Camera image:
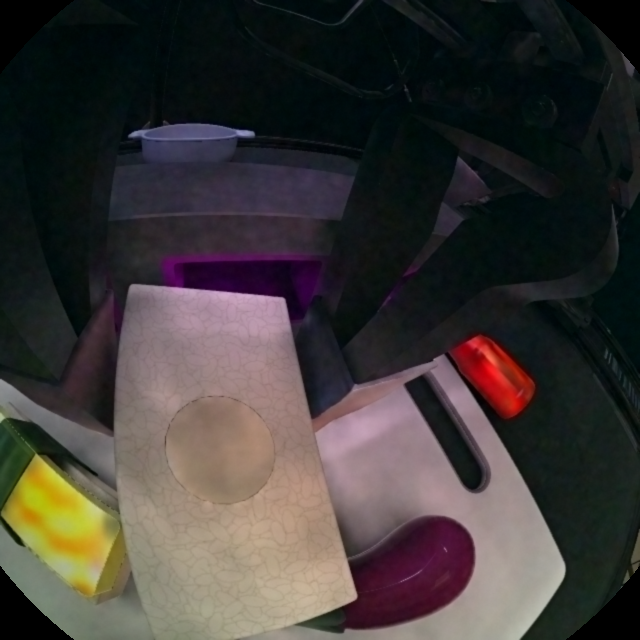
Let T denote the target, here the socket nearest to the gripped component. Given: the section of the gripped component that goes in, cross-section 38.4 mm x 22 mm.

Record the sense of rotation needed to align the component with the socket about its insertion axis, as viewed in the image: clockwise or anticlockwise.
anticlockwise

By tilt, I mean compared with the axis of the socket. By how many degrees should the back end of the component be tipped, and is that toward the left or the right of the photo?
3°, toward the right.

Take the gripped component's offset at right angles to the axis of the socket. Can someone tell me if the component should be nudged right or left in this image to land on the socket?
It should be nudged right.

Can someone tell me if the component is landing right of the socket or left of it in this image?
It's landing left of it.

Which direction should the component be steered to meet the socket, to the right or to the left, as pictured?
It should be steered to the right.

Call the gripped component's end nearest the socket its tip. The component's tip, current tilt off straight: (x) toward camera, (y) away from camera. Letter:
x

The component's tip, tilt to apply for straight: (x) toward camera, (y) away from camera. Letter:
y

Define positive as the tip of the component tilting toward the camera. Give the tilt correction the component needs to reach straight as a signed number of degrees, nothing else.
-8

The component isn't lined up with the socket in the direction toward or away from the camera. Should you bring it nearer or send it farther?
Farther

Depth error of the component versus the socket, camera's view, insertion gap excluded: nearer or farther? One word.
nearer

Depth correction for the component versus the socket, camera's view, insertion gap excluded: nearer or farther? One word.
farther
